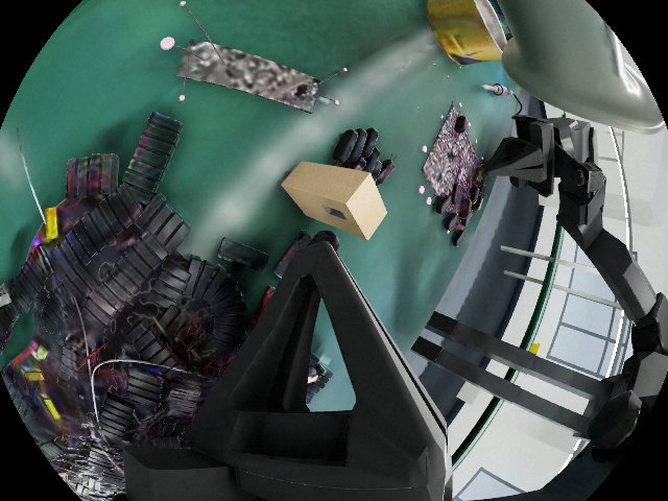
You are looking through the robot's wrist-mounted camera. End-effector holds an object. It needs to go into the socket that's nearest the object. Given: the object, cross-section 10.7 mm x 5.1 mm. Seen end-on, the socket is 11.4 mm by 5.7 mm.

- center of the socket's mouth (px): (334,212)
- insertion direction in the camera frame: [0.58, -0.79, 0.21]
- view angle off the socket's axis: 71°
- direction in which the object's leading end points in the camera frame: [0.58, -0.79, 0.21]
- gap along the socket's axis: 9 mm
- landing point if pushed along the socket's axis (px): (344,217)
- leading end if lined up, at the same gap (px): (322,228)
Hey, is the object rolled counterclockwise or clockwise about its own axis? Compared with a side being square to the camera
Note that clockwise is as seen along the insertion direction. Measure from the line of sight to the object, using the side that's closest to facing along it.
counterclockwise
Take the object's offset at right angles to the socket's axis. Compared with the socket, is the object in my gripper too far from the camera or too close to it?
It's too close to the camera.
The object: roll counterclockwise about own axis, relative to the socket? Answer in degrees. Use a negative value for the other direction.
-8
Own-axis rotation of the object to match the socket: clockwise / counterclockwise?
counterclockwise
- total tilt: 0°
